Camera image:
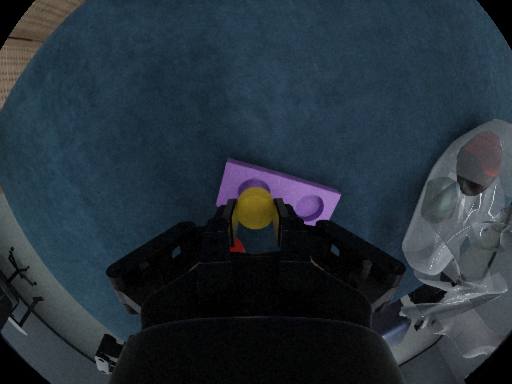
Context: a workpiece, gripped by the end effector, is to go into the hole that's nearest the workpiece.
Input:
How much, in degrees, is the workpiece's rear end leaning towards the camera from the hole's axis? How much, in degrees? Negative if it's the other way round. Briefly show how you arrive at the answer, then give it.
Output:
If it were straight, the workpiece would be seen about 26° from end-on
It's seen about 25° from end-on
Its rear end leans 26 - 25 = 1° towards the camera, so its leading end points away from the camera
Final answer: 1
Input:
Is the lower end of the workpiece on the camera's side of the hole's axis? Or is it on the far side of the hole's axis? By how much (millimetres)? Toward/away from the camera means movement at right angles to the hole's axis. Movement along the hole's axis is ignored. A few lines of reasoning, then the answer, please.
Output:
Leading end at (255, 203), hole at (253, 194)
Gap along the axis ≈ 29.7 mm
Pushed straight in, it lands at (254, 189)
Its miss has a component of 4.4 px towards the camera
Scale that way ≈ 0.95 px/mm
Offset = 4.4 / 0.95 = 4.6 mm
Final answer: camera's side, 4.6 mm
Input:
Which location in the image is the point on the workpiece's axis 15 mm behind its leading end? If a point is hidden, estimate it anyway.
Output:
(255, 211)
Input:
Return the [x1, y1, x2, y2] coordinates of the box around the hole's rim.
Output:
[237, 178, 270, 208]
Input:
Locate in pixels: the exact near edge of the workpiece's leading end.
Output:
(253, 186)
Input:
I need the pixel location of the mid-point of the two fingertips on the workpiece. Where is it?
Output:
(255, 213)
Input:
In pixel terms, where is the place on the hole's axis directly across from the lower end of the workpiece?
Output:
(255, 208)
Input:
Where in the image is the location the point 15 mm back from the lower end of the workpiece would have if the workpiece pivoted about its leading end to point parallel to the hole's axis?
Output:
(256, 211)
